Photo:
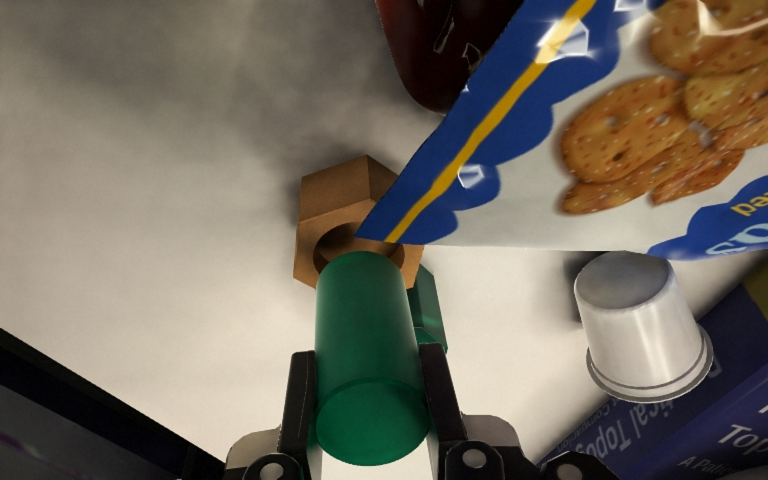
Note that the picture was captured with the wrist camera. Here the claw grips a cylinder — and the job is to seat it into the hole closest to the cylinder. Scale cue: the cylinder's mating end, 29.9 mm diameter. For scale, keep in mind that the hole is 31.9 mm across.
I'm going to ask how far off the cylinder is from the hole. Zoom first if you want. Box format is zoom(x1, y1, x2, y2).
zoom(130, 110, 500, 480)
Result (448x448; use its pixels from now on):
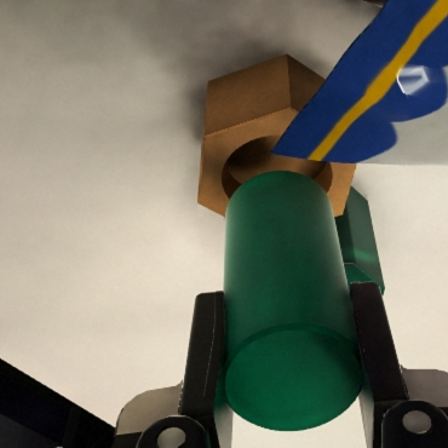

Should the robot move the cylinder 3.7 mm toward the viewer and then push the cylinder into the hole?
No. Swing the cylinder's tail end 13° away from the viewer, pivoting on its leading end. Then make that move, and guide it straight in.

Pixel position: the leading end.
(279, 215)

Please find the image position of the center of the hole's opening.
(277, 178)

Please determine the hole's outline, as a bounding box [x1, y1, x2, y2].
[221, 135, 332, 218]

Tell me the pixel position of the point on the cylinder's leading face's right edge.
(332, 212)

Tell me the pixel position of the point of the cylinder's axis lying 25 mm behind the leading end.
(282, 270)

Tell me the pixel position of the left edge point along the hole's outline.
(220, 181)

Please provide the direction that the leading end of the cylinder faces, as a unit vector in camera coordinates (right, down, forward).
[-0.07, -0.46, 0.88]

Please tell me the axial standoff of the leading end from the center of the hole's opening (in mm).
11.3 mm

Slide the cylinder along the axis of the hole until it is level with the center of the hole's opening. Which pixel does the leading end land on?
(277, 188)

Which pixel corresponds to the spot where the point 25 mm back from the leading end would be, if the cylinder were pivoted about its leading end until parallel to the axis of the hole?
(282, 287)

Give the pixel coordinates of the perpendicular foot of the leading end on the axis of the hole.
(278, 206)

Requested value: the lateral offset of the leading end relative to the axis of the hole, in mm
3.7 mm
